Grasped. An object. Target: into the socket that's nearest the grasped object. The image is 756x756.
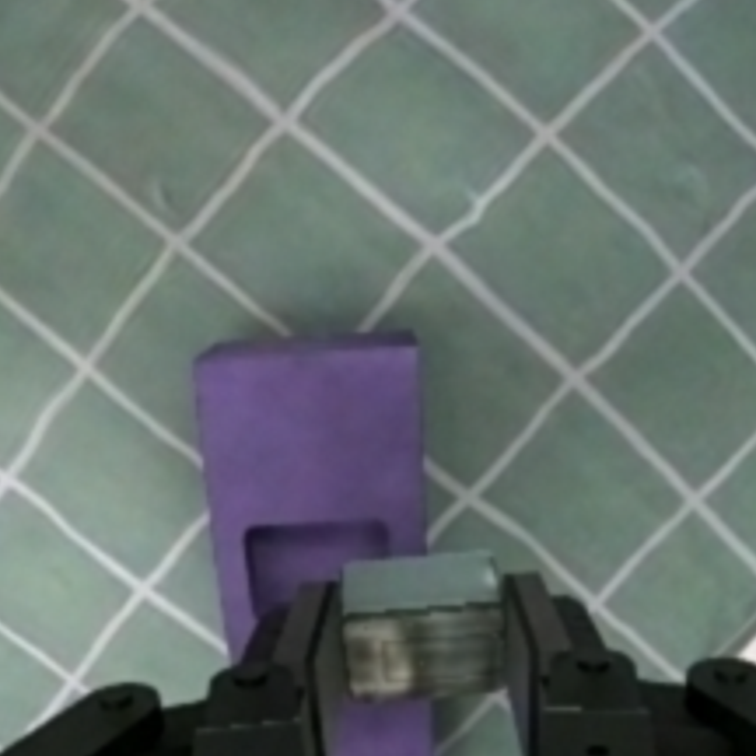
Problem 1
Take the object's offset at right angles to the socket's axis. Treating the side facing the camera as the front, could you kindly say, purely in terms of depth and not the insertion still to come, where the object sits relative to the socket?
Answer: In front of it
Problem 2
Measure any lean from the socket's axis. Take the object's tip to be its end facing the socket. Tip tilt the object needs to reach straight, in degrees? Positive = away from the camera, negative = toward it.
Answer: +11°
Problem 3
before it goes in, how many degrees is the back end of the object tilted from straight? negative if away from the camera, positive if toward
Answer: -11°
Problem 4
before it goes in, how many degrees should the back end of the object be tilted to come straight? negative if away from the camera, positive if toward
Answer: +11°
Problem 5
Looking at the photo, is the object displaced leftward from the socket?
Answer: No
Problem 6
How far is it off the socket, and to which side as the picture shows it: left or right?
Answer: 21.4 mm to the right
